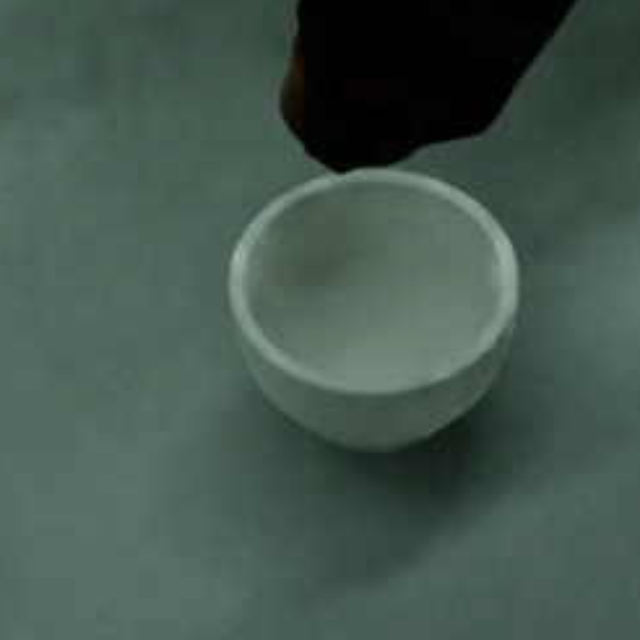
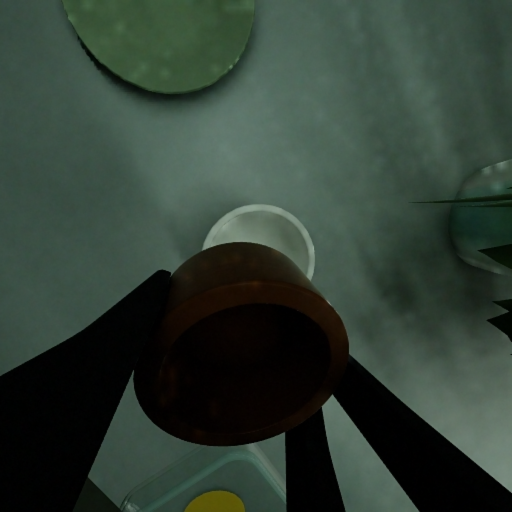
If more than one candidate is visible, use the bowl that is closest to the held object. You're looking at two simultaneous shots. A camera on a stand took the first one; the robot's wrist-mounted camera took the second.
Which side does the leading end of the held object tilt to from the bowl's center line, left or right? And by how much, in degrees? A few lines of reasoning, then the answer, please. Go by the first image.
Leading end at x=353, y=113
20 mm back along its center line: x=366, y=69
If it were straight, that would be at x=352, y=71
The difference has a component of 14.1 px right
At about 3.24 px/mm, that's 14.1 / 3.24 = 4.4 mm
Its rear end leans asin(4.4 / 20) = 13° that way, so its leading end points left
Answer: left, 13°
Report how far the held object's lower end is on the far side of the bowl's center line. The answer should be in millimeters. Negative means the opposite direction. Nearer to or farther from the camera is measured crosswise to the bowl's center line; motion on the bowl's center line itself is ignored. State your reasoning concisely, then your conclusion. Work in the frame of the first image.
The first image: leading end at x=353, y=113, bowl at x=373, y=277
The second image: leading end at x=238, y=310, bowl at x=259, y=263
Let g be the gap along the axis, d the offset away from the first image's camera, and s the offset to the right in the first image
s ≈ -5.3 mm
In the first image it looks 51.3 mm out along the axis: 0.63 g + 0.78 d = 51.3
In the second image it looks -15.3 mm across the axis (right is positive): 0.76 d - 0.65 s = -15.3
Solving: g = 112.0 mm, d = -24.7 mm
Answer: -24.7
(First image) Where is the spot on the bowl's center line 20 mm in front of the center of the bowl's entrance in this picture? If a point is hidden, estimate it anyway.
x=373, y=239
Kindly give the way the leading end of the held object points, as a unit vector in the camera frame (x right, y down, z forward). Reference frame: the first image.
[-0.18, 0.68, 0.71]
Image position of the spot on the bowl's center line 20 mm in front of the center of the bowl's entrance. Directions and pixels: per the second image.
x=263, y=268
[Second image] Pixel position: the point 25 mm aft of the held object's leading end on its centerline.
x=249, y=374
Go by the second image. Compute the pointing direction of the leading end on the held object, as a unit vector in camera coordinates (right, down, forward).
[-0.18, -0.36, 0.91]
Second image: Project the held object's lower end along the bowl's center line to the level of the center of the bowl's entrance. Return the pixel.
x=230, y=257
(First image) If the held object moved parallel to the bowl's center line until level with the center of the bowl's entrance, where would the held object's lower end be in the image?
x=359, y=335
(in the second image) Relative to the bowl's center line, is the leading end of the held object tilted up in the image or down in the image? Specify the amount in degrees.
up, 13°
